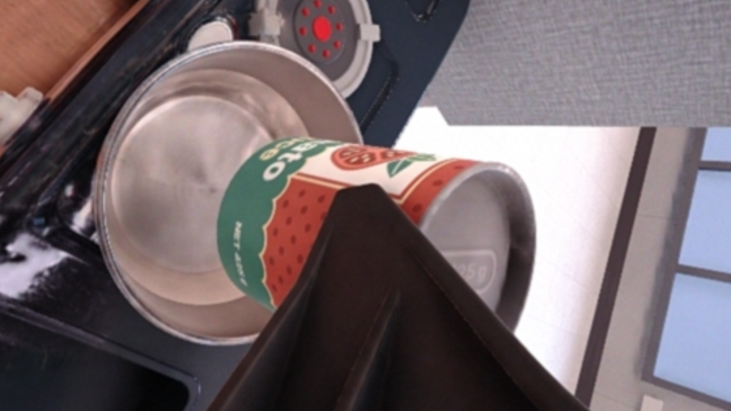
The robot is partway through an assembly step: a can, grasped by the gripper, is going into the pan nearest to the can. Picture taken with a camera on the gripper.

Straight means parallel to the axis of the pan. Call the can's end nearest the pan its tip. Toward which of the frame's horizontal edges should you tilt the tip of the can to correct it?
Toward the bottom edge

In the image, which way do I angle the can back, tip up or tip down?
Tip down

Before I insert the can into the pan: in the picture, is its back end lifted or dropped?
Dropped

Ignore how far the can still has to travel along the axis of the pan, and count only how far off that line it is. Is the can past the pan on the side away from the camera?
Yes

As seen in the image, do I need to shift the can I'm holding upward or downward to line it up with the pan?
upward
